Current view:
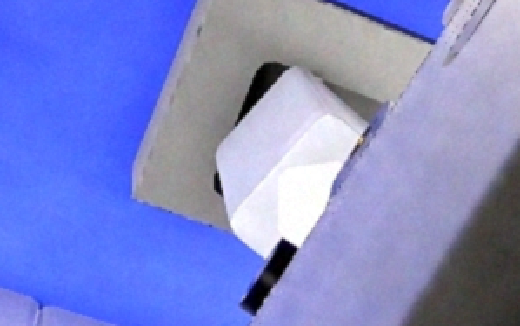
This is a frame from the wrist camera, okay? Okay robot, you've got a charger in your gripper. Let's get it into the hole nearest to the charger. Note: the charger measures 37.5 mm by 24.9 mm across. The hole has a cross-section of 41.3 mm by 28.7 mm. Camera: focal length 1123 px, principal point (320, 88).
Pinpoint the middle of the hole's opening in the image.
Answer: (332, 160)

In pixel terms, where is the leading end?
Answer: (323, 168)

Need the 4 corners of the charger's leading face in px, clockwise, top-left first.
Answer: (295, 59), (433, 180), (350, 272), (209, 155)

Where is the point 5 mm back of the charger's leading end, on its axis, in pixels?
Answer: (327, 175)

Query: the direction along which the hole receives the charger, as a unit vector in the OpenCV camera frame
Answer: [-0.15, -0.18, 0.97]

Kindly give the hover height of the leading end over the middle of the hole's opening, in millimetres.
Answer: 1.9 mm

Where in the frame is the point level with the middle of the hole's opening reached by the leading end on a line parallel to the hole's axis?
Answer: (321, 165)

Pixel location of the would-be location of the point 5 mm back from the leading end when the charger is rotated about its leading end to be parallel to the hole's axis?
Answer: (327, 174)

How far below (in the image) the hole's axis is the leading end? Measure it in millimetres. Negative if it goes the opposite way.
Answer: +1.0

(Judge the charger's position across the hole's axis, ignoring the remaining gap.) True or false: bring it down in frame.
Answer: False

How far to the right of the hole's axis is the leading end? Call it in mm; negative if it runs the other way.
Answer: -2.0

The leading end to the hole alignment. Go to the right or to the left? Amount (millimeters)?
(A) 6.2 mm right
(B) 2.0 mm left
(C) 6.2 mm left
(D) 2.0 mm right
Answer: D

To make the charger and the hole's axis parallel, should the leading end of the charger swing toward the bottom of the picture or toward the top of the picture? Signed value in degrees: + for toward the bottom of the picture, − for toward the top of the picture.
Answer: +1

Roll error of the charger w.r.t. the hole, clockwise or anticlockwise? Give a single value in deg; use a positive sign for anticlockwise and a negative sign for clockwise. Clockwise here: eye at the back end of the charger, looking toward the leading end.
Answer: -20

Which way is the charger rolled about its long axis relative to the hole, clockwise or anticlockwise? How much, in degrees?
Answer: clockwise, 20 deg
